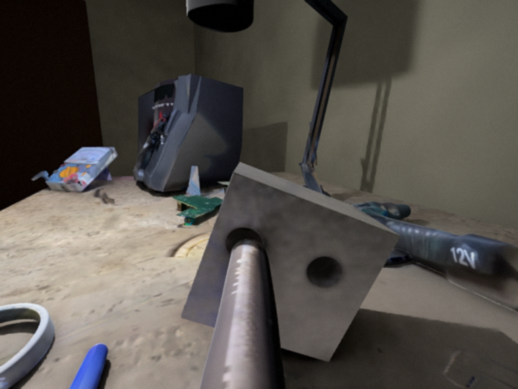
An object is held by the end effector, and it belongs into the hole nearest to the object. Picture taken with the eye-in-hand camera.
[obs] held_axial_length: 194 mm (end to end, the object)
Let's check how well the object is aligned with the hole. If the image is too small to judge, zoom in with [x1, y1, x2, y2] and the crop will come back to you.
[130, 139, 380, 389]
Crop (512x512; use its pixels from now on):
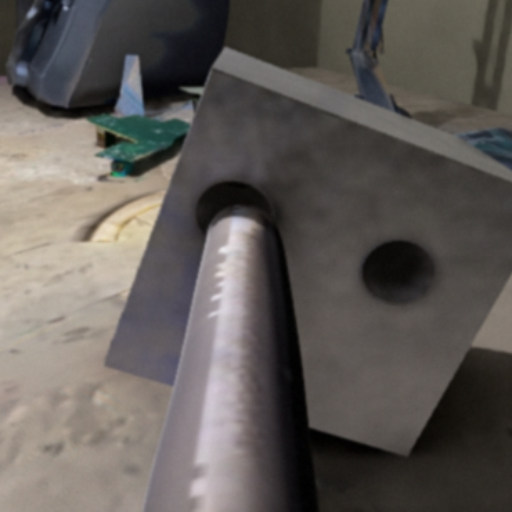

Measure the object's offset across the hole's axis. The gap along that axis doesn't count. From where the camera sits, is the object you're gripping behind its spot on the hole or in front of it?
Behind

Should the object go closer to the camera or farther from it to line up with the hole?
Closer

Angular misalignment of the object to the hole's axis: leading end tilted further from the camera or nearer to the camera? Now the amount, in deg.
6° further

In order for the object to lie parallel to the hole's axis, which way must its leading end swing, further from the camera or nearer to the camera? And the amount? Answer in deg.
6° nearer
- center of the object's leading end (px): (244, 237)
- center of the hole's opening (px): (233, 215)
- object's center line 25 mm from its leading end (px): (243, 288)
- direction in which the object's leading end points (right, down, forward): [-0.04, -0.13, 0.99]
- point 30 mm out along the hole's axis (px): (227, 288)
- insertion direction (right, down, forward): [-0.02, -0.23, 0.97]
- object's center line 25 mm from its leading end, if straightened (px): (241, 300)
